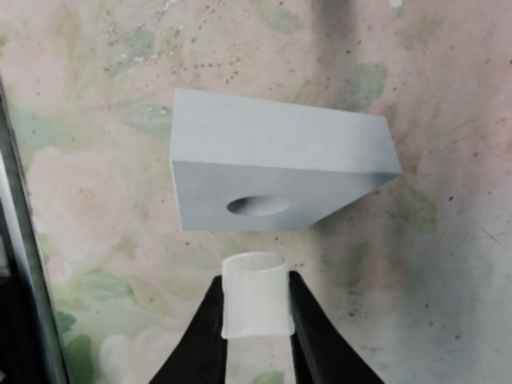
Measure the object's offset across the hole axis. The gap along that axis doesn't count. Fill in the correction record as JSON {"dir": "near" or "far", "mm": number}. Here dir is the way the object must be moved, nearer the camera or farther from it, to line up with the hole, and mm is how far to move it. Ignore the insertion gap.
{"dir": "far", "mm": 3.7}

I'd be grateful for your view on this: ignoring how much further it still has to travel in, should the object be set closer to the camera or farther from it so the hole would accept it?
farther

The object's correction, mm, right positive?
2.8 mm

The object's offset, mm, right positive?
-2.8 mm

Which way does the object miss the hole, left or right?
left

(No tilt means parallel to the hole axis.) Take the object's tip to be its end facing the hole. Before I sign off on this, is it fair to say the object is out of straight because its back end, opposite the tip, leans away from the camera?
No

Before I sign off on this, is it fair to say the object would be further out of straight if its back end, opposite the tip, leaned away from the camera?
No

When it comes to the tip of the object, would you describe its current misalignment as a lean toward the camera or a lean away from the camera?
Away
